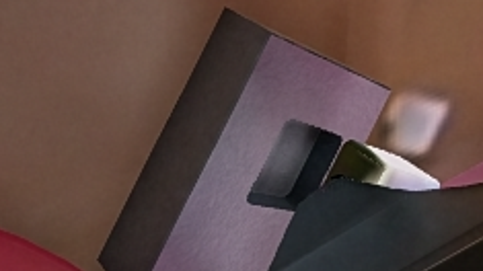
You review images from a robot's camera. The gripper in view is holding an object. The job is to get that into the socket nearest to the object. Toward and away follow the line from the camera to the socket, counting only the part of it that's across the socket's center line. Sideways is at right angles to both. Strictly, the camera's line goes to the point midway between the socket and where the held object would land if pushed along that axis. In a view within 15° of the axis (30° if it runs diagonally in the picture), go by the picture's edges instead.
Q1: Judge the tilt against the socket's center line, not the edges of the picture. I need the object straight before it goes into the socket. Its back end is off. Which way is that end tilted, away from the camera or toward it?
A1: Toward the camera.

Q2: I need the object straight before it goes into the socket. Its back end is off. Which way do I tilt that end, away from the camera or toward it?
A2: Away from the camera.

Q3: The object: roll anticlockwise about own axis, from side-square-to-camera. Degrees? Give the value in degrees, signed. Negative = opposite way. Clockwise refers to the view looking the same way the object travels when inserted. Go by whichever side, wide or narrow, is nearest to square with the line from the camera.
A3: 13
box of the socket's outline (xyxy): [244, 115, 344, 218]
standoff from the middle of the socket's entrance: 19.6 mm
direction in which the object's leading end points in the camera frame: [-0.57, -0.27, 0.78]
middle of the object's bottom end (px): (354, 191)
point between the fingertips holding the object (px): (386, 215)
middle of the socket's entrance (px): (296, 168)
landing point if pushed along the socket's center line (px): (306, 156)
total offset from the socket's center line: 3.9 mm
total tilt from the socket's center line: 4°
